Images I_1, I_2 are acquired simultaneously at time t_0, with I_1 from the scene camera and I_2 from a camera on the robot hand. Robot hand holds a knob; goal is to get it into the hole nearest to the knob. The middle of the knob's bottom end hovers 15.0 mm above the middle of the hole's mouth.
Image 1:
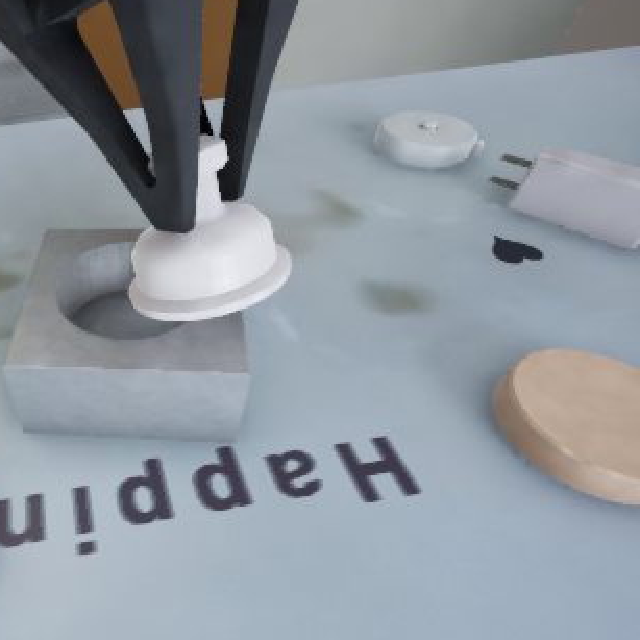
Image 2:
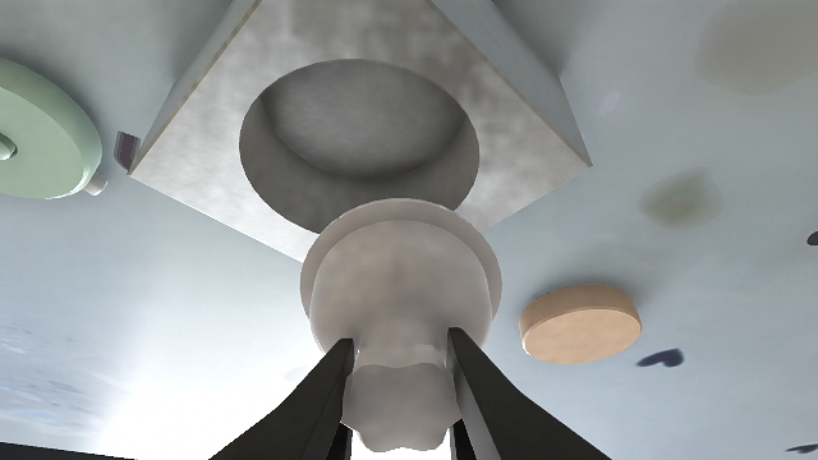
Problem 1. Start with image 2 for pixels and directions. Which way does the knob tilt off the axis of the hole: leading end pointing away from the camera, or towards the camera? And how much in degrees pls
Away, 22°
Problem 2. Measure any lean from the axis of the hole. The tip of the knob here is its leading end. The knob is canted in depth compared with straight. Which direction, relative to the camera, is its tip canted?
Away from the camera
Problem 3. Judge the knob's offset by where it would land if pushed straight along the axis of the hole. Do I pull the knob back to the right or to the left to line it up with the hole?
left
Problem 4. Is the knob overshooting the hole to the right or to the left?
right
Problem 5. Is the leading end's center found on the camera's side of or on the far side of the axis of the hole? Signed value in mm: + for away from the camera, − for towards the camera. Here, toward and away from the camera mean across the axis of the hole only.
+29.0
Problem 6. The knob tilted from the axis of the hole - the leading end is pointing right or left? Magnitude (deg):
Right, 1°
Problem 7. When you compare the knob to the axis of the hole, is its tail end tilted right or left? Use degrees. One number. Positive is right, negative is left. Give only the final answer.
-1
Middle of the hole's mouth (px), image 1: (129, 285)
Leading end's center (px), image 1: (207, 280)
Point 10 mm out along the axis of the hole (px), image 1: (128, 264)
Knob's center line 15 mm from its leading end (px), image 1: (198, 238)
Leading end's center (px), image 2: (401, 286)
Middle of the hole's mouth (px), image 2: (361, 166)
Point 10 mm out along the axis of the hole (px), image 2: (359, 196)
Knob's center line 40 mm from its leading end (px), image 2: (400, 402)
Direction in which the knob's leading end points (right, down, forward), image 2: [-0.01, -0.46, 0.89]
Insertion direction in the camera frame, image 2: [-0.01, -0.76, 0.65]
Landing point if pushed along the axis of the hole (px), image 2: (400, 243)
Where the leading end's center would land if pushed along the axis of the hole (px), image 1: (203, 313)
